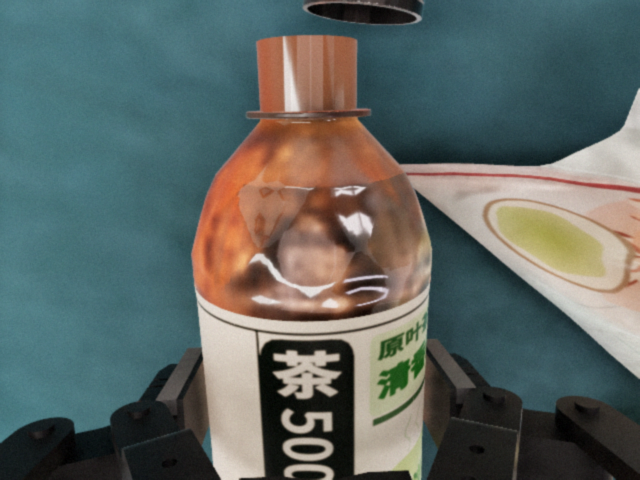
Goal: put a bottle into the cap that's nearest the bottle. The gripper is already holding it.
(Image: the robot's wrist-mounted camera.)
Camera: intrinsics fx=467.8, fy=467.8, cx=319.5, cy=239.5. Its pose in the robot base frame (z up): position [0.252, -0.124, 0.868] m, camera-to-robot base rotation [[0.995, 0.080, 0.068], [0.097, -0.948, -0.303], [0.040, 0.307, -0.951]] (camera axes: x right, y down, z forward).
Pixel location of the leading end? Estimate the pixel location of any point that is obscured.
[306, 41]

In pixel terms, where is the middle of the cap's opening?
[361, 14]

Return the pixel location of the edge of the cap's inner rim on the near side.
[366, 4]

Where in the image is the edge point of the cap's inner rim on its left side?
[307, 8]

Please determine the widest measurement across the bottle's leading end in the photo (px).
100 px

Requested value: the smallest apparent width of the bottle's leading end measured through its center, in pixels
12 px

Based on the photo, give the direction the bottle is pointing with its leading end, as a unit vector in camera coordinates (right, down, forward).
[-0.02, -0.96, -0.29]

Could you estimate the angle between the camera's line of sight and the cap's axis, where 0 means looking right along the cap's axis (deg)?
81 degrees

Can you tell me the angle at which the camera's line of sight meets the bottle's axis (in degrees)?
84 degrees

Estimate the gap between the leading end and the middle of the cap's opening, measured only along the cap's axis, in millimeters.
7.8 mm

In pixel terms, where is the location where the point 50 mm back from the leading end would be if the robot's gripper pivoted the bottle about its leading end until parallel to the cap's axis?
[291, 233]

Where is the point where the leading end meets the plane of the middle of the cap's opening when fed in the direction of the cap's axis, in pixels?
[309, 7]

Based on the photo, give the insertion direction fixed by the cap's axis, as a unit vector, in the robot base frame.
[0.00, 1.00, 0.00]

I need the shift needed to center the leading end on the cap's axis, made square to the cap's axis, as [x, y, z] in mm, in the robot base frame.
[13.1, 0.0, -1.8]

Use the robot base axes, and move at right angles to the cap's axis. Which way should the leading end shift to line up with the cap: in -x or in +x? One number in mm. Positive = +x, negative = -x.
+13.1

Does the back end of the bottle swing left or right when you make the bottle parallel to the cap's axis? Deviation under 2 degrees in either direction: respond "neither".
Left

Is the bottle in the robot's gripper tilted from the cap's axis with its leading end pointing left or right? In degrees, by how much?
Left, 7 degrees
